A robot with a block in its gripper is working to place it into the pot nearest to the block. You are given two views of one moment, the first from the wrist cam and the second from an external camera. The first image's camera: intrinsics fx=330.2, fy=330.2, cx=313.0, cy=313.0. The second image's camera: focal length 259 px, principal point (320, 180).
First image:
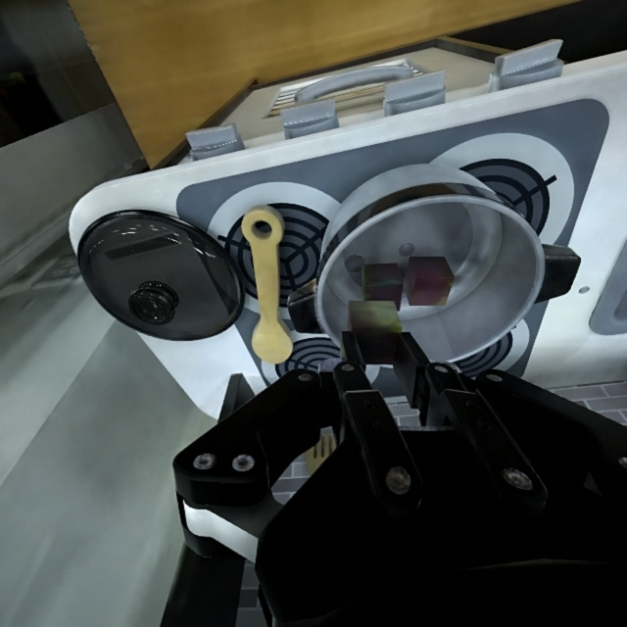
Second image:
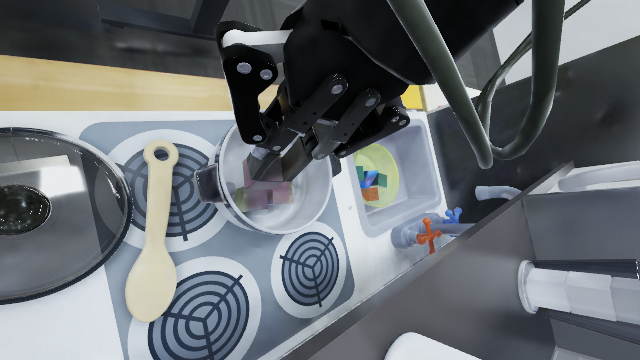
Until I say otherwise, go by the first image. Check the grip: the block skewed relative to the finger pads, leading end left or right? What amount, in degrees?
1 degree right
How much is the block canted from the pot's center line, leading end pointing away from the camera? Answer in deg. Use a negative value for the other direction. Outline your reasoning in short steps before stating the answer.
Leading end at (369, 318)
20 mm back along its center line: (373, 340)
If it were straight, that would be at (373, 344)
The difference has a component of 3.4 px toward the camera
At about 1.28 px/mm, that's 3.4 / 1.28 = 2.7 mm
Its rear end leans asin(2.7 / 20) = 8° that way, so its leading end points away from the camera
=> 8
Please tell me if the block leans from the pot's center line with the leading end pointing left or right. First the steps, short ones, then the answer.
Leading end at (369, 318)
20 mm back along its center line: (373, 340)
If it were straight, that would be at (373, 344)
The difference has a component of 1.5 px right
At about 1.9 px/mm, that's 1.5 / 1.9 = 0.8 mm
Its rear end leans asin(0.8 / 20) = 2° that way, so its leading end points left
=> left
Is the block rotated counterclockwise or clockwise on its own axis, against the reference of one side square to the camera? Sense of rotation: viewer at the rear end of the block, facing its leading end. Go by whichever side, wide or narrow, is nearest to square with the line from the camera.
clockwise
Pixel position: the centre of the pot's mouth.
(424, 302)
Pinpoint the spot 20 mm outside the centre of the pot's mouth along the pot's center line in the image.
(433, 326)
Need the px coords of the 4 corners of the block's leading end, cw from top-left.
(348, 300), (393, 300), (388, 336), (346, 335)
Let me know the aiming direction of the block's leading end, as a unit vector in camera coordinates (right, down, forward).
[0.03, -0.57, 0.82]
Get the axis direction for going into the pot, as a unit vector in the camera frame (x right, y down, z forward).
[0.02, -0.67, 0.74]
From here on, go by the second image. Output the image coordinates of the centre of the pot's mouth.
(284, 170)
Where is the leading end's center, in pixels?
(257, 175)
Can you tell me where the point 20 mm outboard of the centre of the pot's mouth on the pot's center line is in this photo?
(295, 166)
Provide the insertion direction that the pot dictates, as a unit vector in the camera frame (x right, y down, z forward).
[-0.61, 0.14, 0.78]
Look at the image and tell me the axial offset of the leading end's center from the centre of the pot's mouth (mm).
5.7
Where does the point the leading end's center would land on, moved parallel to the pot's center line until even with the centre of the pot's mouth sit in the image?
(254, 176)
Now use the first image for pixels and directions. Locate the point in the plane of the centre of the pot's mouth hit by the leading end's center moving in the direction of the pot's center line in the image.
(368, 312)
